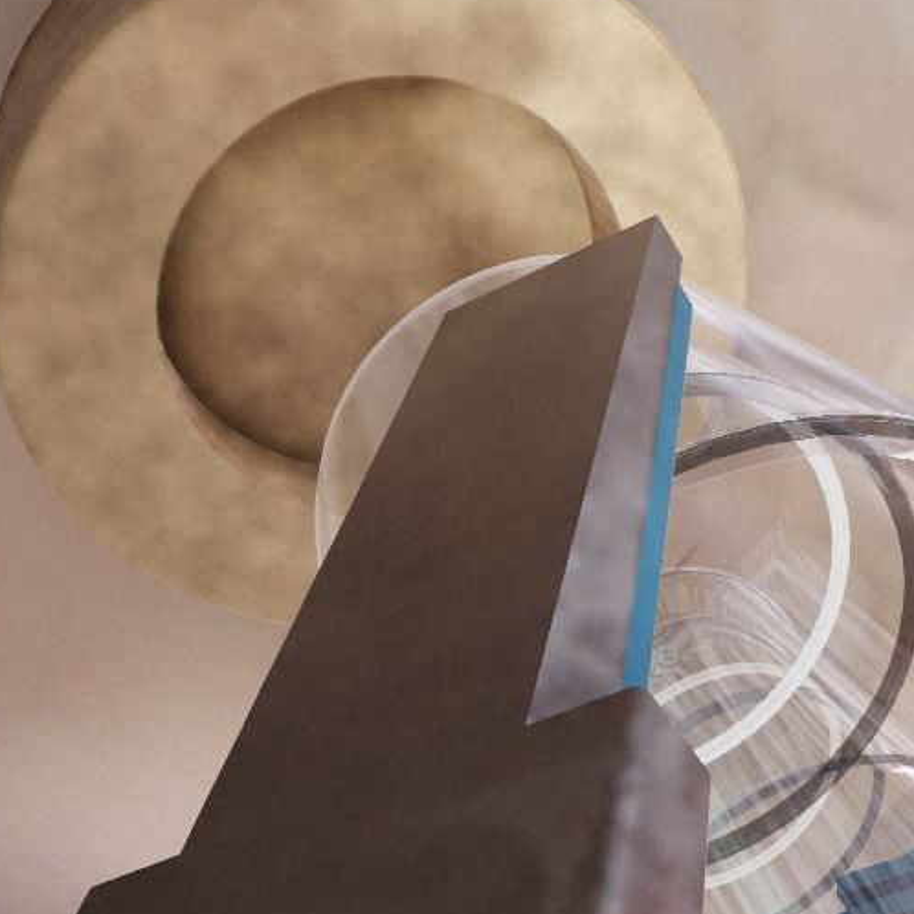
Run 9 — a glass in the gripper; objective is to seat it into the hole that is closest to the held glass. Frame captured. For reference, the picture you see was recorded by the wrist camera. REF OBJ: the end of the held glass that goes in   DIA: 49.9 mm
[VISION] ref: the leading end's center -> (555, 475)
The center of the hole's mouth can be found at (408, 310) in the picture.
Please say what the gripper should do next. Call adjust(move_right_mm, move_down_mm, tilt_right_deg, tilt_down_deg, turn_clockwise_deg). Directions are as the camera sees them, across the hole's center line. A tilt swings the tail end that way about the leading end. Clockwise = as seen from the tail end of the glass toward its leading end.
adjust(-8.4, -10.3, 2, 4, 0)
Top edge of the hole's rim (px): (379, 76)
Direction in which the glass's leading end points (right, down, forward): [-0.39, -0.37, 0.85]
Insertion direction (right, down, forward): [-0.42, -0.43, 0.80]
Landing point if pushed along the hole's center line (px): (490, 381)
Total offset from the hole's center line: 13.2 mm
